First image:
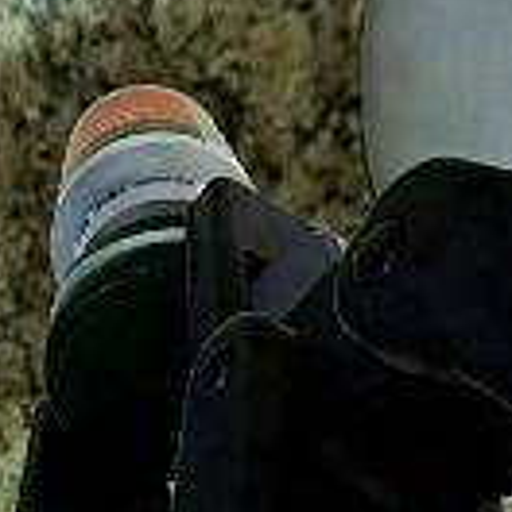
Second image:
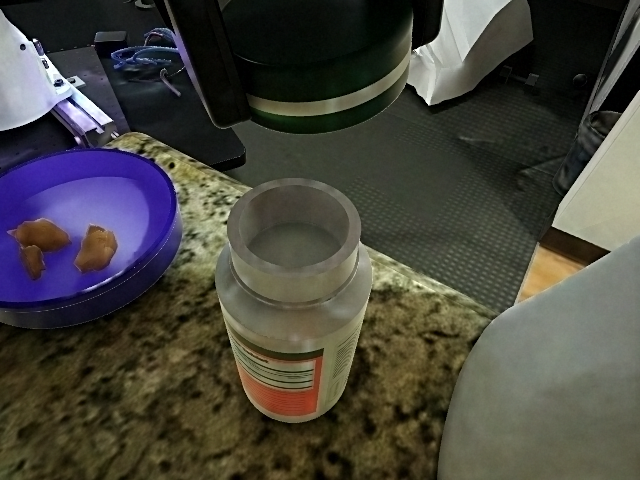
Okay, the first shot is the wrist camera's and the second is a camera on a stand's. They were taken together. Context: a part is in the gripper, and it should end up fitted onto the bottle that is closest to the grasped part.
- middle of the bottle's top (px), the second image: (294, 222)
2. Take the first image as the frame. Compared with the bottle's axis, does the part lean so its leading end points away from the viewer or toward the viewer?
toward
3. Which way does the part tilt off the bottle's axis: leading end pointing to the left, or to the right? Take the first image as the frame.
right
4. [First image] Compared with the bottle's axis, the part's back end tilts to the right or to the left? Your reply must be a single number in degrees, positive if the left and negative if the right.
+6
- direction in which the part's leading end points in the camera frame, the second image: [0.12, 0.55, 0.83]
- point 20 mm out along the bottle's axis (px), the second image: (294, 166)
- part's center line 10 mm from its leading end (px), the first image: (182, 367)
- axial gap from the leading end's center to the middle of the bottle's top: 39 mm
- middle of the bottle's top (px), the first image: (167, 286)
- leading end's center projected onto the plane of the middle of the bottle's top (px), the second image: (312, 199)
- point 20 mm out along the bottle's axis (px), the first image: (176, 330)
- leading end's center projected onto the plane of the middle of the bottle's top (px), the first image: (164, 238)
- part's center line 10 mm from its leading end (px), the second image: (312, 29)
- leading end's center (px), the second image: (317, 73)
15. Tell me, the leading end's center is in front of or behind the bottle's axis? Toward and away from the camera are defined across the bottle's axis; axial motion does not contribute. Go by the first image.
in front
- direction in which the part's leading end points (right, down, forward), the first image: [0.04, -0.48, 0.87]
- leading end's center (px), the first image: (182, 325)
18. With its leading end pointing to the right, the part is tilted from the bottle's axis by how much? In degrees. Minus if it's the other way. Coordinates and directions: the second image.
+9
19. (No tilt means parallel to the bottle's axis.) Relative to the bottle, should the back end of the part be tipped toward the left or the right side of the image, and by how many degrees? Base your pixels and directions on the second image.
Toward the right side, 9 degrees
